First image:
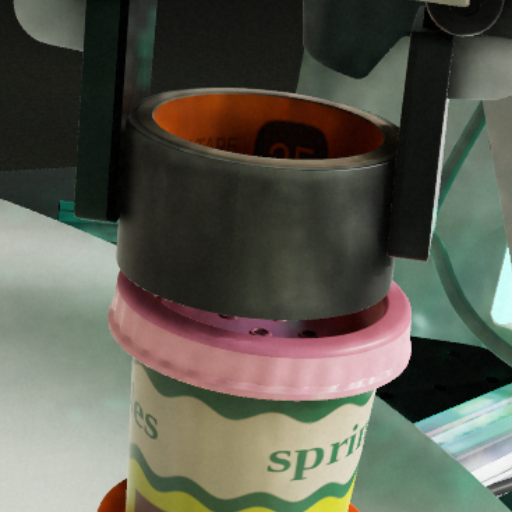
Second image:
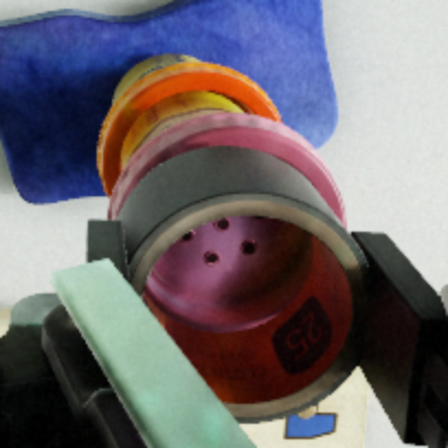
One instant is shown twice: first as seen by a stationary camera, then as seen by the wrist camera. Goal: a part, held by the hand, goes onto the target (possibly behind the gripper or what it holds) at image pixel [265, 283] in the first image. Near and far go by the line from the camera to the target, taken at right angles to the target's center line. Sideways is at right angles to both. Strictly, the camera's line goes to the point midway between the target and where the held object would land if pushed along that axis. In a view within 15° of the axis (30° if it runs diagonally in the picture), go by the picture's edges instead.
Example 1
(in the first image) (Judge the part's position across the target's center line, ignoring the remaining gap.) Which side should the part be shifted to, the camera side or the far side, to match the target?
The far side, 0.9 mm.

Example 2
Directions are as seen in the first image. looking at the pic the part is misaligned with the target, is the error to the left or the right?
to the left

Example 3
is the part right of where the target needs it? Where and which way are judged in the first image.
no
